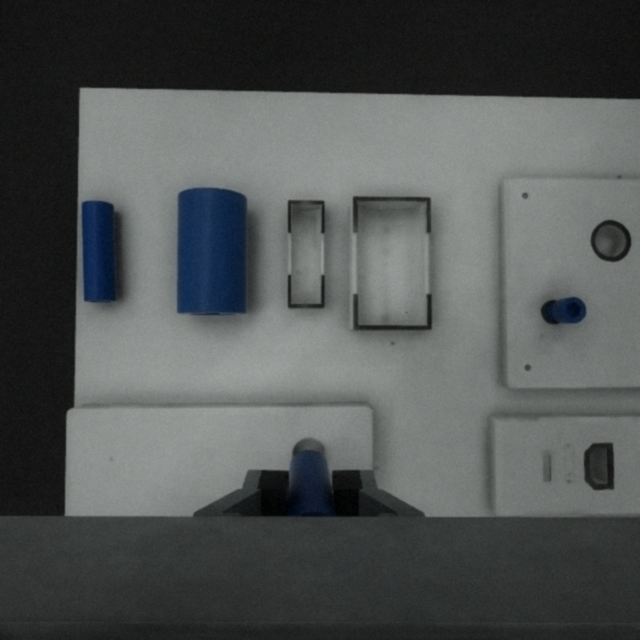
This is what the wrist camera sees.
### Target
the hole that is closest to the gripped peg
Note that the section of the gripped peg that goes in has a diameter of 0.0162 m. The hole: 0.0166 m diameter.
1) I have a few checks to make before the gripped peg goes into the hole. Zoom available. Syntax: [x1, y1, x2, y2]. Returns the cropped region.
[230, 370, 410, 550]
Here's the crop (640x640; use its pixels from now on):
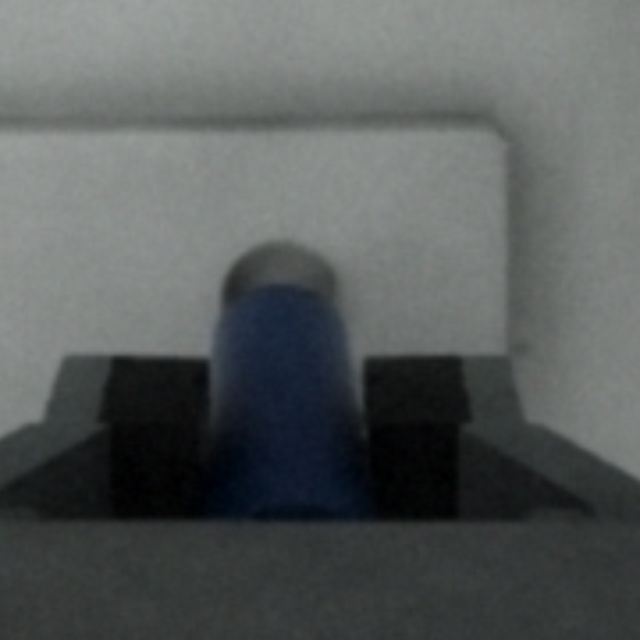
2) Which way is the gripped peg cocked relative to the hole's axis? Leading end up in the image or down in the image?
Up
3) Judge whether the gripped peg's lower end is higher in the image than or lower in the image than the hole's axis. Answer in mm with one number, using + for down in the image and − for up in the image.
-4.8
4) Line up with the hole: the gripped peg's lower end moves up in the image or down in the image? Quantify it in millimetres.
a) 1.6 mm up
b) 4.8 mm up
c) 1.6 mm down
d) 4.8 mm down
d
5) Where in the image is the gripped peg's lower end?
[280, 349]
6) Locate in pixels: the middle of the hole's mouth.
[281, 302]
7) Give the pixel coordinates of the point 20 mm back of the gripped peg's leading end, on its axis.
[284, 431]
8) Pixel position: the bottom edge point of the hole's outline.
[281, 363]
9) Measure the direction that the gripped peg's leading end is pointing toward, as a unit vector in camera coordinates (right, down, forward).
[-0.04, -0.12, 0.99]
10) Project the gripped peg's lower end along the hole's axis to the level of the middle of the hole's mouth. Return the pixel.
[274, 267]
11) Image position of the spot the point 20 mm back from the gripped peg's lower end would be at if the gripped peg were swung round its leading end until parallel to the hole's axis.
[284, 402]
